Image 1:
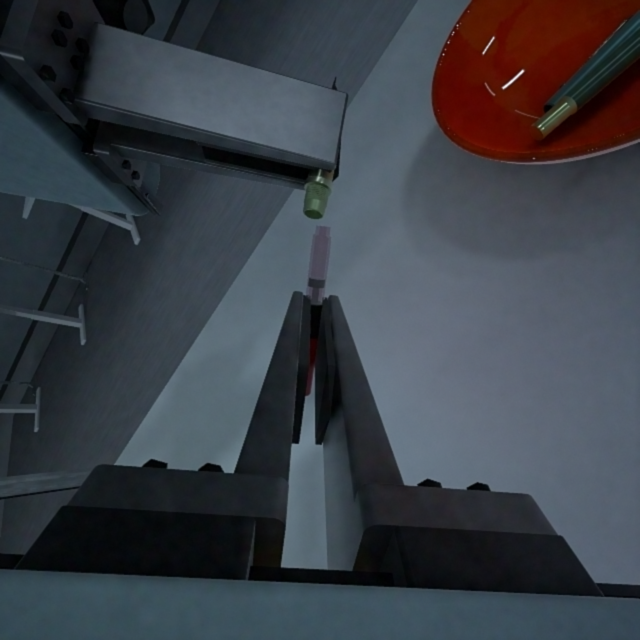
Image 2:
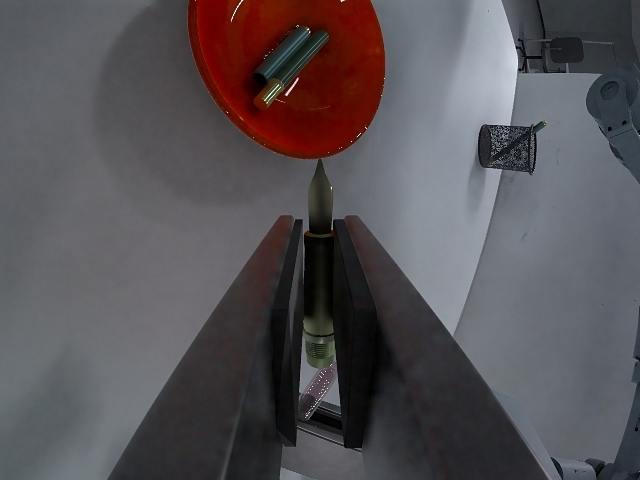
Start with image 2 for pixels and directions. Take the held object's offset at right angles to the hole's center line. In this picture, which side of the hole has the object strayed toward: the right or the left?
It has strayed toward the right.
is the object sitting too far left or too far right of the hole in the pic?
too far right
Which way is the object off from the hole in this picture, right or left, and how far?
Right, 4.0 mm
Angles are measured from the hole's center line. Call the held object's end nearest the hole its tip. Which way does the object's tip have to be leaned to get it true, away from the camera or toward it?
Away
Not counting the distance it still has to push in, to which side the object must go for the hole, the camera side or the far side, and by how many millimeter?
To the camera side, 4.8 mm.
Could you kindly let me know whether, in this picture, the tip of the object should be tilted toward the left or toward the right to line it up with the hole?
The tip should be tilted toward the left.
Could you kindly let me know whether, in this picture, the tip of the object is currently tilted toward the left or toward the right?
The tip is tilted toward the right.
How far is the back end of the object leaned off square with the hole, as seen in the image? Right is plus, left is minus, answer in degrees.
-24°
